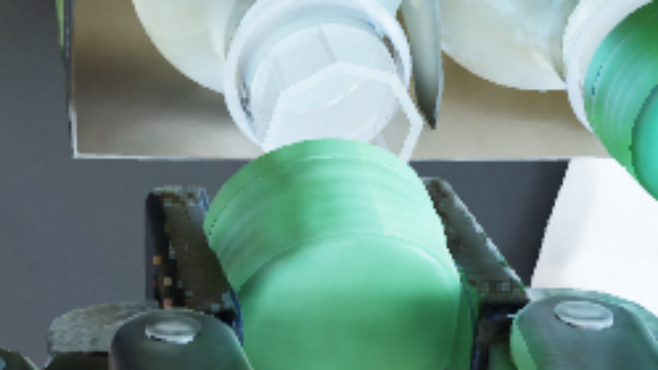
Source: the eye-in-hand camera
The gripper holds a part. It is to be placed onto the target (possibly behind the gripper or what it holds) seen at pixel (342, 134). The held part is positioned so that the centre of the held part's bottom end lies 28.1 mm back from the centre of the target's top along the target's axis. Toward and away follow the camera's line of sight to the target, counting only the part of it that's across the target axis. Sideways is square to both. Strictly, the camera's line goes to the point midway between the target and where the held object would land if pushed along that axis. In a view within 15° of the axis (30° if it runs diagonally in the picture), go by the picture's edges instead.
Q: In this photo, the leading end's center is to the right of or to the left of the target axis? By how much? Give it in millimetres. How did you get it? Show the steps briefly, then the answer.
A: Leading end at [315, 235], target at [342, 134]
Gap along the axis ≈ 28.1 mm
Pushed straight on, it lands at [278, 128]
Its miss has a component of 57.1 px to the left
Scale that way ≈ 7.86 px/mm
Offset = 57.1 / 7.86 = 7.3 mm
=> 7.3 mm left
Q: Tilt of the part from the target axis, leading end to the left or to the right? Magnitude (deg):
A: 2° right
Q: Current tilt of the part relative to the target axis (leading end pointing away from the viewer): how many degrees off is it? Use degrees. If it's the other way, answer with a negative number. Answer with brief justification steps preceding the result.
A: If it were straight, the part would be seen about 31° from end-on
It's seen about 37° from end-on
Its back end leans 37 - 31 = 6° away from the viewer, so its leading end points toward the viewer
=> -6
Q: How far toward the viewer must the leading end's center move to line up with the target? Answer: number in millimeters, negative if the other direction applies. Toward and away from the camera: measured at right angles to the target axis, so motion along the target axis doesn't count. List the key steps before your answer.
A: Leading end at [315, 235], target at [342, 134]
Gap along the axis ≈ 28.1 mm
Pushed straight on, it lands at [278, 128]
Its miss has a component of 28.9 px toward the viewer
Scale that way ≈ 6.84 px/mm
Offset = 28.9 / 6.84 = 4.2 mm
=> -4.2
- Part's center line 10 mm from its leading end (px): [331, 290]
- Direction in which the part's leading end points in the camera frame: [-0.01, -0.58, 0.81]
